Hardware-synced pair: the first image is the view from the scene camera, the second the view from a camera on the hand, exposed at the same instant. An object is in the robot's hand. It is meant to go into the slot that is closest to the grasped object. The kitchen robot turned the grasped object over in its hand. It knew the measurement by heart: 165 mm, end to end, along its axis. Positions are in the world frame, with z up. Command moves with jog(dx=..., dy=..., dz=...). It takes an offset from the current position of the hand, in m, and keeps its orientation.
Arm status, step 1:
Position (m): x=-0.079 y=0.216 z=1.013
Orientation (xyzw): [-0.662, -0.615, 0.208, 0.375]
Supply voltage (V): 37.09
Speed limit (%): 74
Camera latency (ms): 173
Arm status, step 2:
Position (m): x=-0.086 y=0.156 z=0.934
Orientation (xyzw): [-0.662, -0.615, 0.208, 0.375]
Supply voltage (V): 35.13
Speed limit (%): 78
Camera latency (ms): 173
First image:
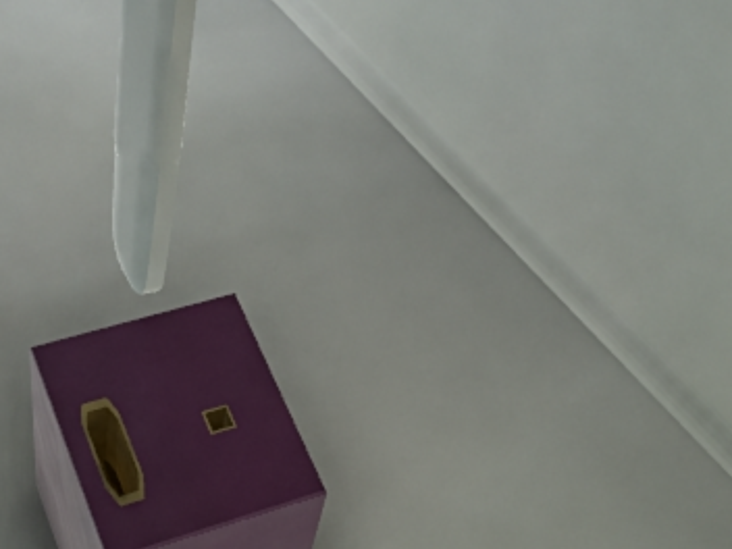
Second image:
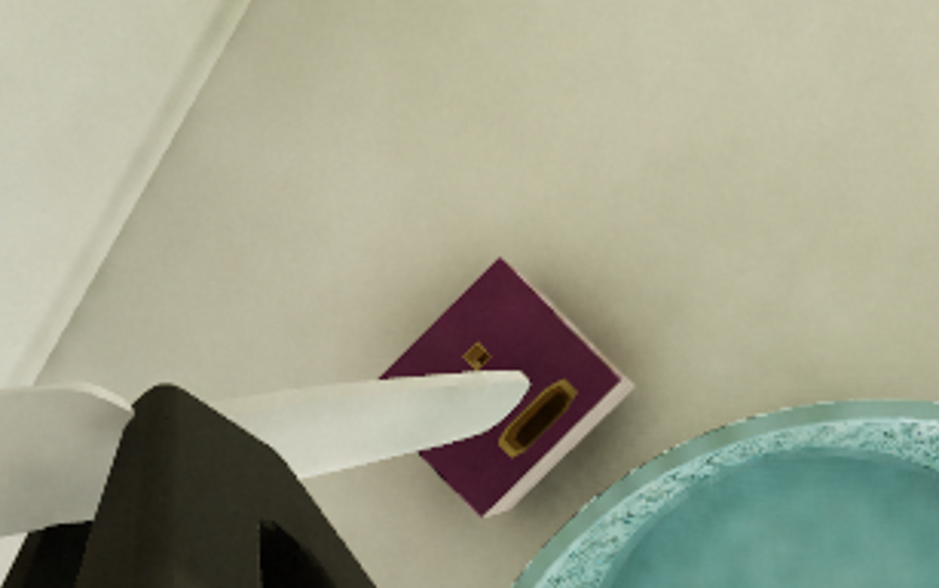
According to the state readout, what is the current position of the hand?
x=-0.086 y=0.156 z=0.934

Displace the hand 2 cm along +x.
jog(dx=0.020, dy=0.000, dz=0.000)
